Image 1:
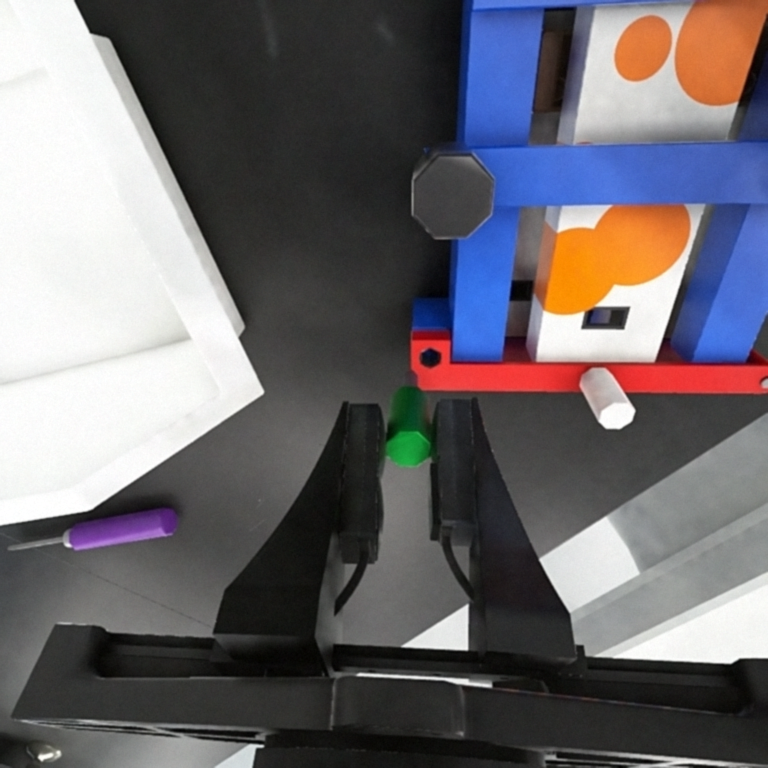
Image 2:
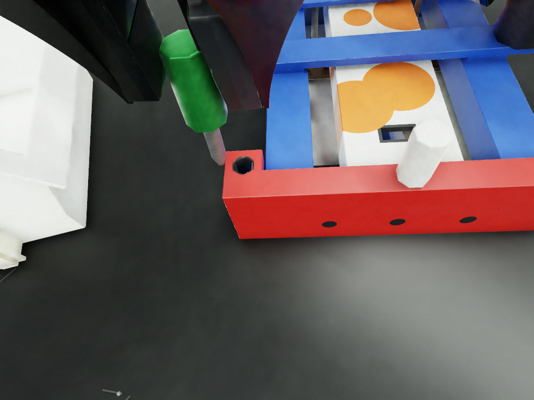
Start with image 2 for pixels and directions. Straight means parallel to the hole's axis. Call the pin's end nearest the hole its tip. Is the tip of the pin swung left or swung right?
It's swung left.
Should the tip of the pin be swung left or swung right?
It should be swung right.
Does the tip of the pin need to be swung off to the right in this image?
Yes.
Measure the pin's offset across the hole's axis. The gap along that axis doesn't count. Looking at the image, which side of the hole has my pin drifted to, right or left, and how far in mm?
Left, 8.4 mm
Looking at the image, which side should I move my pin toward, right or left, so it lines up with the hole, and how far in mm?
Right, 8.4 mm
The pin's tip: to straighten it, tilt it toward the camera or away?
Away, by 3°.
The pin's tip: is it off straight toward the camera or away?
Toward, by 3°.
